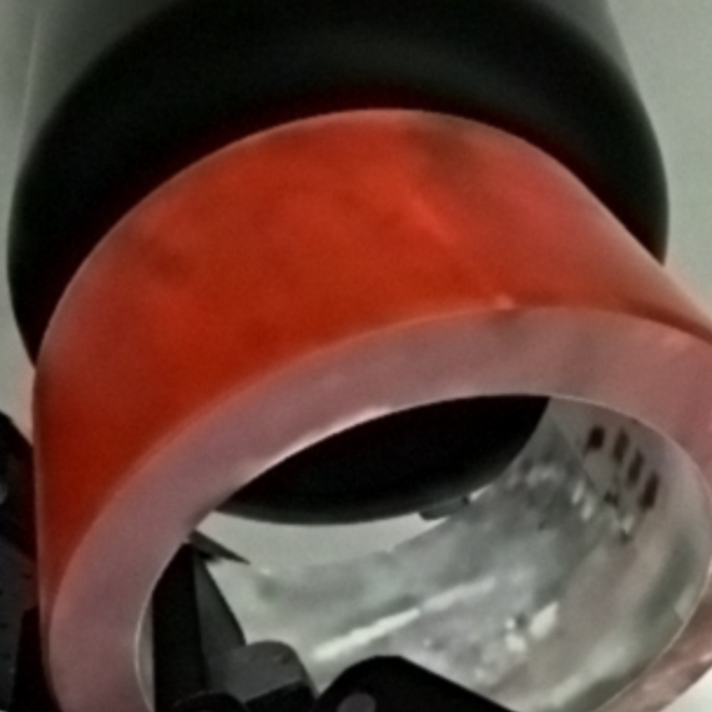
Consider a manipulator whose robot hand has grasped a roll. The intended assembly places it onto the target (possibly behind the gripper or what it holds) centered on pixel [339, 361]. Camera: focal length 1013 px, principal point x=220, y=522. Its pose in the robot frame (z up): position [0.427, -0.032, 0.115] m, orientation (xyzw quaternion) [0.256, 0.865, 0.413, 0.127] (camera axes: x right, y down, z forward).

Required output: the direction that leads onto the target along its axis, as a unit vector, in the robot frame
[0.00, 0.00, -1.00]
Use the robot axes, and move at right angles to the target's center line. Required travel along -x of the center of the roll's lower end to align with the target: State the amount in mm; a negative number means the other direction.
0
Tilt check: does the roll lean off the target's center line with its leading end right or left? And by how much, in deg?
11° left
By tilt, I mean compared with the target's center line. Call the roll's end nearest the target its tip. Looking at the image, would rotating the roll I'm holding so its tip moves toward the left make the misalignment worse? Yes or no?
Yes
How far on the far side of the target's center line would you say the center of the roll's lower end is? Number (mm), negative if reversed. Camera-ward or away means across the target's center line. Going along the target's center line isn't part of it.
-2
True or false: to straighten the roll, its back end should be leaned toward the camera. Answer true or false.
false
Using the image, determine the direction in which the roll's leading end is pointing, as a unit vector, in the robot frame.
[0.21, 0.01, -0.98]
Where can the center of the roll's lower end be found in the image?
x=336, y=406
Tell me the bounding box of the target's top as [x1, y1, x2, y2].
[106, 148, 580, 509]
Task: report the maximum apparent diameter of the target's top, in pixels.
479
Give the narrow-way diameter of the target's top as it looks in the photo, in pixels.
358
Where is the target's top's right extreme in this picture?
x=582, y=334
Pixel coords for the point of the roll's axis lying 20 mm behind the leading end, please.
x=369, y=486
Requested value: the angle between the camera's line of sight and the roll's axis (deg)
41
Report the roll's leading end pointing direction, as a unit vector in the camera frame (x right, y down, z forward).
[-0.16, -0.69, 0.71]
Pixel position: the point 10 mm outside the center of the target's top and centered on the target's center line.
x=343, y=401
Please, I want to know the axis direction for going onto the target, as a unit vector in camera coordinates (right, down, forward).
[0.01, -0.78, 0.63]
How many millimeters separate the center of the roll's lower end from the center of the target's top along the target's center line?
12 mm
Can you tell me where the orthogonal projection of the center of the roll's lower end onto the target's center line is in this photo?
x=344, y=412
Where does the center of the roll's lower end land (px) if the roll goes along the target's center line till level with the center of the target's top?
x=332, y=355
